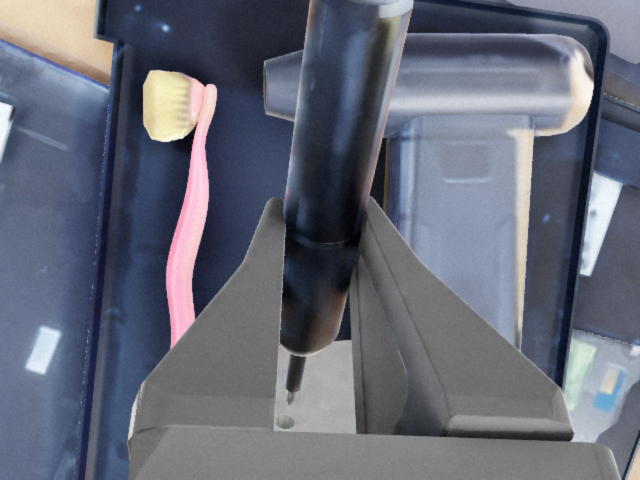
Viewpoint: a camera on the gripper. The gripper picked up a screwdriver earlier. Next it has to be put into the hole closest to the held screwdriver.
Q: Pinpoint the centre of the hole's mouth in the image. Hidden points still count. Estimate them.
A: [285, 422]
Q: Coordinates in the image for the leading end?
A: [289, 404]
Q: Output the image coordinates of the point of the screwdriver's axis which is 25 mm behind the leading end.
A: [298, 353]
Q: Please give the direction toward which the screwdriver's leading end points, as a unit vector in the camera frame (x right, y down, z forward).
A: [-0.13, 0.72, 0.68]
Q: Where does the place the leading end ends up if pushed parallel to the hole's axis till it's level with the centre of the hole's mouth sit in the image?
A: [285, 426]
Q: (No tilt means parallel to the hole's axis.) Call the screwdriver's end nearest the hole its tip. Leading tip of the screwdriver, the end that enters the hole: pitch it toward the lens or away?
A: Toward the lens
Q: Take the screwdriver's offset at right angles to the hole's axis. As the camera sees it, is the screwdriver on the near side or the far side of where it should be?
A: the near side
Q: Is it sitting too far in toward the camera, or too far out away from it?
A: Too far in toward the camera
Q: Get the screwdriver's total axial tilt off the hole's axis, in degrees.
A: 13.8°
